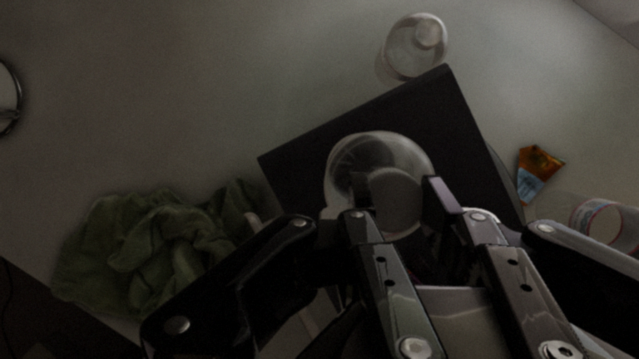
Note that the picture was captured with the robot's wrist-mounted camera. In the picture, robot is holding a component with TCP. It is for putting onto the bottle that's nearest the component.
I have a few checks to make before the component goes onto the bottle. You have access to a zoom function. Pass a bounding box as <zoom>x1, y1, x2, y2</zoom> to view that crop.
<zoom>300, 130, 420, 250</zoom>
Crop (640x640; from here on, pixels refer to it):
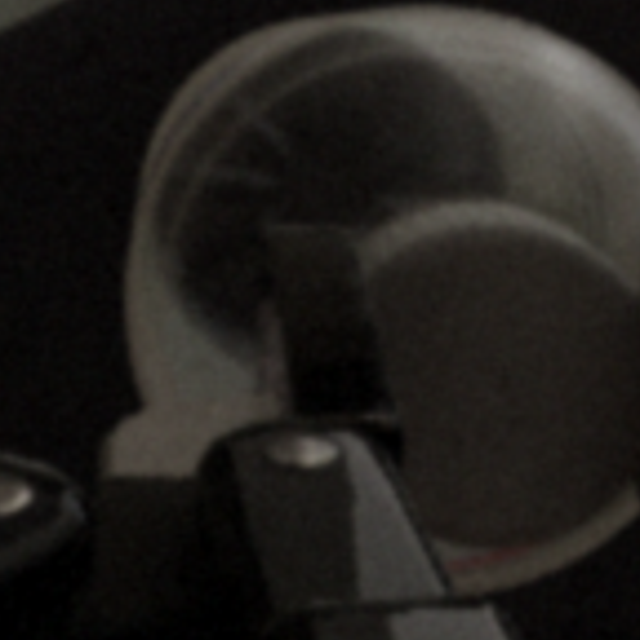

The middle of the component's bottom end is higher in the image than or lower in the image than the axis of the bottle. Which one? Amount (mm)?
higher, 1 mm

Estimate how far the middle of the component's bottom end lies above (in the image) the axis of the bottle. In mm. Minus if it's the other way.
1
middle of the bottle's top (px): (469, 353)
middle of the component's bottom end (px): (472, 362)
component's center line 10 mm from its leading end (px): (491, 382)
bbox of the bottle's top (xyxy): [313, 198, 627, 504]
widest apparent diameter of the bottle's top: 318 px
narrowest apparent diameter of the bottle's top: 305 px
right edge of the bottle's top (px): (628, 354)
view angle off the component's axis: 12.7°

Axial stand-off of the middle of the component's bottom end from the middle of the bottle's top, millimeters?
Unclear from nearly end-on: probably 2 to 23 mm. A look from the side would help.
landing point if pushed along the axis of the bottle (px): (450, 337)
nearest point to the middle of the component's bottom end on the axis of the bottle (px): (492, 379)
